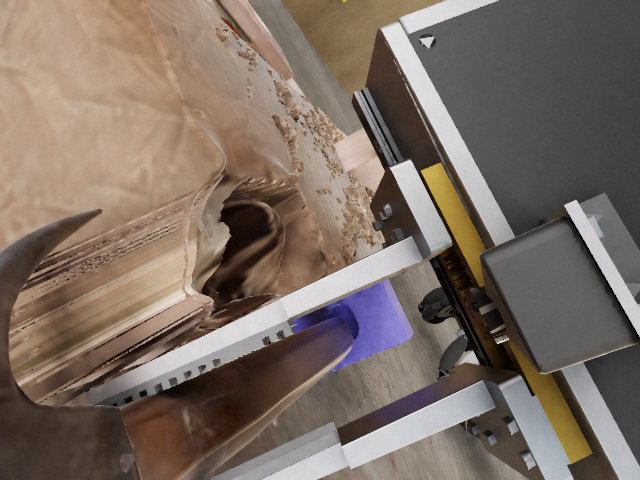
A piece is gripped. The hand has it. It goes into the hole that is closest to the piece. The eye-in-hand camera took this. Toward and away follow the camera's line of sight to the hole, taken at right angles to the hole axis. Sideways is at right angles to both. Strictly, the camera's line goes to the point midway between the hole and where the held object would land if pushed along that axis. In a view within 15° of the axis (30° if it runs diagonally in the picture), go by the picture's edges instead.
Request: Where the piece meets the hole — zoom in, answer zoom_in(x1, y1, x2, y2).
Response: zoom_in(270, 290, 380, 400)
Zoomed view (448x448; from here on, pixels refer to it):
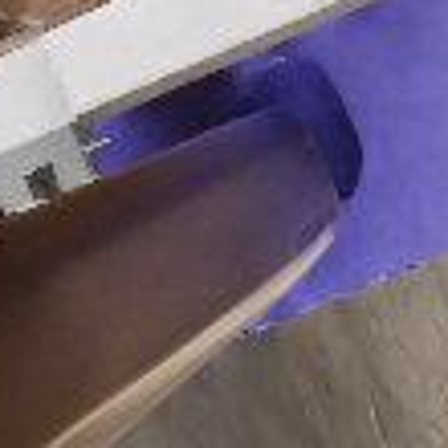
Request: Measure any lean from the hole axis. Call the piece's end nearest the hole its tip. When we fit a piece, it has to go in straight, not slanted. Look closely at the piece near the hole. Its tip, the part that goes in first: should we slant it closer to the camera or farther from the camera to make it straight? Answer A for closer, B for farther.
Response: A
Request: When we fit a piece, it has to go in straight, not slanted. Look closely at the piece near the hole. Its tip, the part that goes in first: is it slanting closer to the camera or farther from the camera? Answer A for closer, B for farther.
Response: B
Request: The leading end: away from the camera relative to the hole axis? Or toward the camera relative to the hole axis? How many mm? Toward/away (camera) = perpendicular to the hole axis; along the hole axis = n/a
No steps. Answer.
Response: away, 8 mm
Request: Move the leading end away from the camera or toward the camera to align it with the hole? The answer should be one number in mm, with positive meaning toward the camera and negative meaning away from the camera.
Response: +8
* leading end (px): (279, 185)
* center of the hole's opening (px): (297, 135)
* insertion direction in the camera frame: [0.31, 0.05, 0.95]
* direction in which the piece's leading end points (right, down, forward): [0.24, 0.10, 0.97]
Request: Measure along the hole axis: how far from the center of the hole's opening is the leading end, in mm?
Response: Unclear from this far: probably 0 to 11 mm. A closer look would settle it.
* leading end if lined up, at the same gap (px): (295, 136)
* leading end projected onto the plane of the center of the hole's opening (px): (281, 183)
